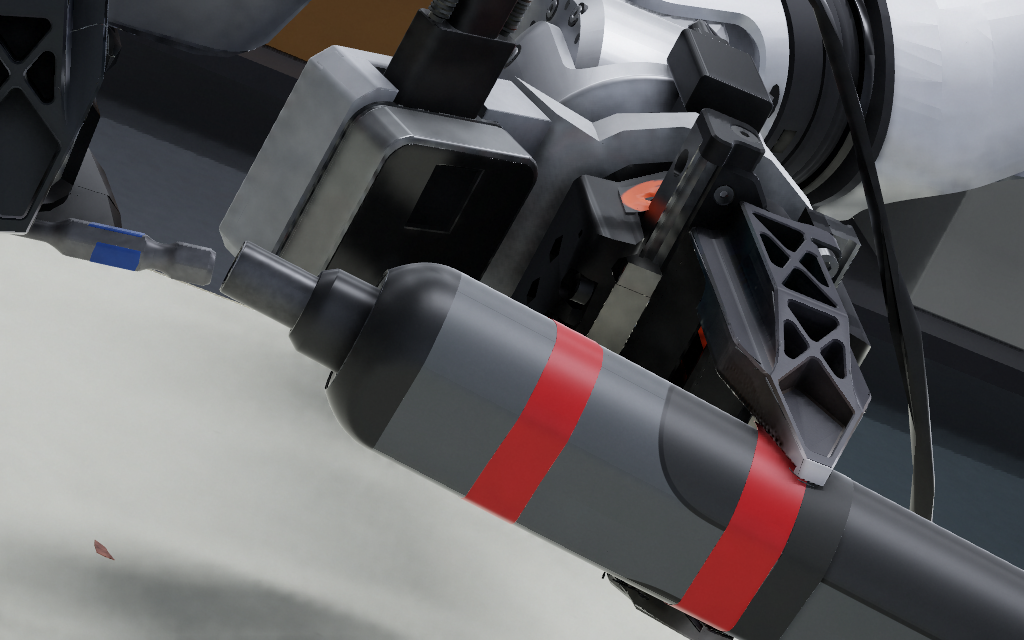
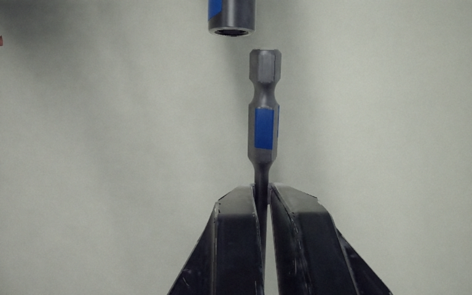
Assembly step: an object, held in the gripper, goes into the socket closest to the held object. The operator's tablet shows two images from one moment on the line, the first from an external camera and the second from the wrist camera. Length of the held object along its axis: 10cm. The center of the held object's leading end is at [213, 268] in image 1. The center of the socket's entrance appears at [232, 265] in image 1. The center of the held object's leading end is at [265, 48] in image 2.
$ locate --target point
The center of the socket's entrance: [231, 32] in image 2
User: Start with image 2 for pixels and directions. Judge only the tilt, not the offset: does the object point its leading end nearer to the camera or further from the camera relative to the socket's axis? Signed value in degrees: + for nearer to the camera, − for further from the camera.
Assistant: 15
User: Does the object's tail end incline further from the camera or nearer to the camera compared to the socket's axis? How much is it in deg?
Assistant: 15° further
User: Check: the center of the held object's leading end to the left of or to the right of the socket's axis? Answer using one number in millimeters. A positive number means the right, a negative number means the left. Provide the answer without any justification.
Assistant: 7.5
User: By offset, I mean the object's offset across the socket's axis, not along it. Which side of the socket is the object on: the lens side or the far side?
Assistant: the far side
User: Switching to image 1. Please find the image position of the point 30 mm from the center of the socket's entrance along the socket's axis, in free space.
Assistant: [79, 186]
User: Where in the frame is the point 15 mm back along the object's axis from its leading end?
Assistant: [128, 249]
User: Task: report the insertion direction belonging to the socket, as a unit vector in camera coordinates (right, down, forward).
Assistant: [0.88, 0.46, 0.10]
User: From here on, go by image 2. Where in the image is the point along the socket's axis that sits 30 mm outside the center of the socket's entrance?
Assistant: [228, 170]
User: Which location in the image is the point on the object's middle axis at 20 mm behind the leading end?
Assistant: [262, 134]
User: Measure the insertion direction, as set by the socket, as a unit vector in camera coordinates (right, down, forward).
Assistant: [0.03, -1.00, -0.08]
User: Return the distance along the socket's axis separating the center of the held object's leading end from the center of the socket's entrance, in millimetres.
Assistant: 2.9
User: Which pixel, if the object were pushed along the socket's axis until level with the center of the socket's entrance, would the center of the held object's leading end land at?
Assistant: [266, 34]
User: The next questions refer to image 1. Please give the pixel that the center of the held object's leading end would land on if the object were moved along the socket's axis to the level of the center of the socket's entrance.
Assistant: [228, 276]
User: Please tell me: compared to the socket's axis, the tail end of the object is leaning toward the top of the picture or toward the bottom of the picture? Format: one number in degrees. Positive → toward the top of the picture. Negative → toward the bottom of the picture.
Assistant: -15
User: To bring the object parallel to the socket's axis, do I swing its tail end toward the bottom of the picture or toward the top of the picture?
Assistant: Up
